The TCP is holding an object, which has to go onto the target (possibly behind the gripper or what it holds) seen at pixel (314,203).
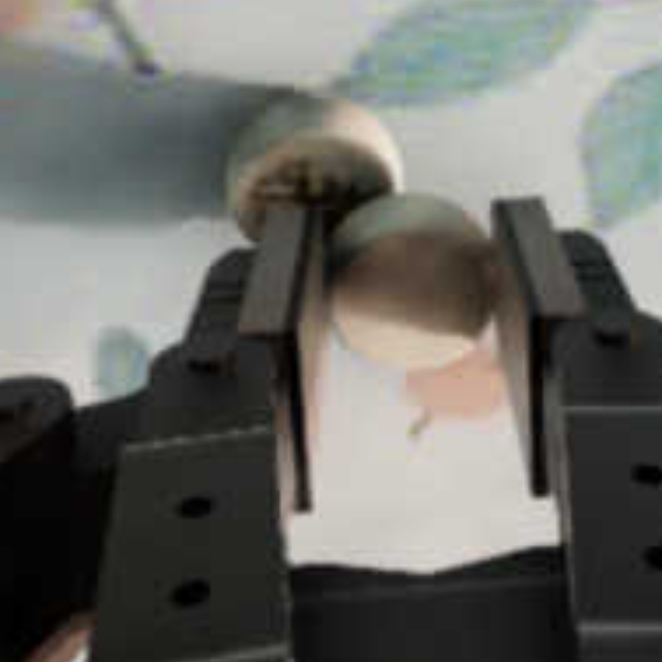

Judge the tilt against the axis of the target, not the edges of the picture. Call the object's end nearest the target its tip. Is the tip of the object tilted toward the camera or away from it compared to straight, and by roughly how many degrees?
Away from the camera, 6°
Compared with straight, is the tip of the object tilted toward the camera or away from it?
The tip is tilted 6° away from the camera.
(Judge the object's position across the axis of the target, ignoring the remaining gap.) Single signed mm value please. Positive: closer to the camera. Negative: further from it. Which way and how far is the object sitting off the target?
-8.6
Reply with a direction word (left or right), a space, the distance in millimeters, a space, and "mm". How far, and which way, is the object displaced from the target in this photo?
right 13.5 mm
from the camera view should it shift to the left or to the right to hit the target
to the left
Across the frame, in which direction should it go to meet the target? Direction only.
left
